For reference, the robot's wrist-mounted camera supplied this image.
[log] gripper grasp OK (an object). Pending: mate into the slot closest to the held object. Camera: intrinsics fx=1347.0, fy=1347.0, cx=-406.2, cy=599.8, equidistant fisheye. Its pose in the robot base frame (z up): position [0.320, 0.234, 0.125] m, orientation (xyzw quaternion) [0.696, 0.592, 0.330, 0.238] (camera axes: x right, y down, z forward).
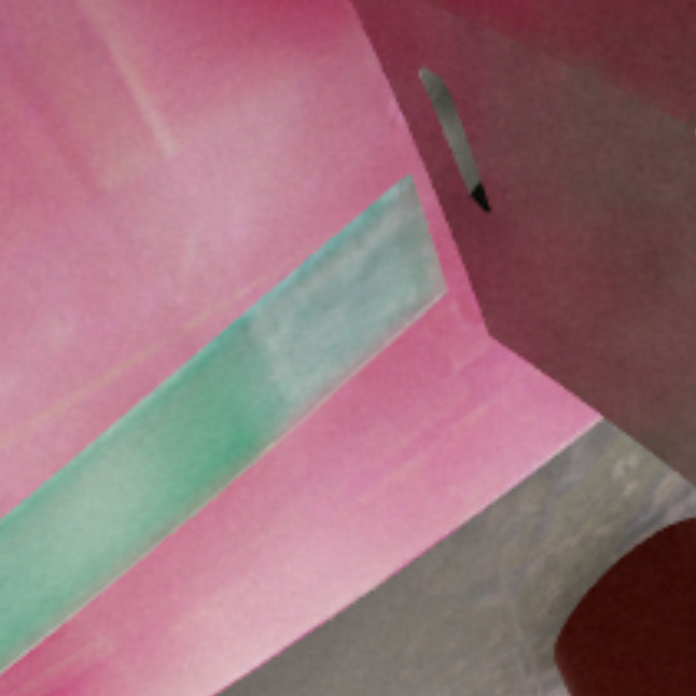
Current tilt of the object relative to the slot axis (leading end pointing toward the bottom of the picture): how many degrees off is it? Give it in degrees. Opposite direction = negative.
4.4
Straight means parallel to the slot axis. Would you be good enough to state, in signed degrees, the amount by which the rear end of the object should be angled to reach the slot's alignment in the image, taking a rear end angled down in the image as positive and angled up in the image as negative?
+4.4°
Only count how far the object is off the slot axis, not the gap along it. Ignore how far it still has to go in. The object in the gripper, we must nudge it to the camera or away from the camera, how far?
To the camera, 4.6 mm.
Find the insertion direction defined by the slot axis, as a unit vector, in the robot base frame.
[-0.61, 0.77, -0.20]
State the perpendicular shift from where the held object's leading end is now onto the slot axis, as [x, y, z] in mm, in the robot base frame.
[-4.4, -3.4, 0.2]
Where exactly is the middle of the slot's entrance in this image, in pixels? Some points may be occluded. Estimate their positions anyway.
(460, 144)
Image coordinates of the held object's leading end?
(430, 235)
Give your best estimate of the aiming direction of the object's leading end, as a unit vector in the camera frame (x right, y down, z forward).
[0.72, -0.64, -0.26]
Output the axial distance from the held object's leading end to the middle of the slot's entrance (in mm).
6.2 mm
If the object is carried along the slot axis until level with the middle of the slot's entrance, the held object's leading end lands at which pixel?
(473, 186)
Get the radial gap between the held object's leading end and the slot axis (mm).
5.6 mm
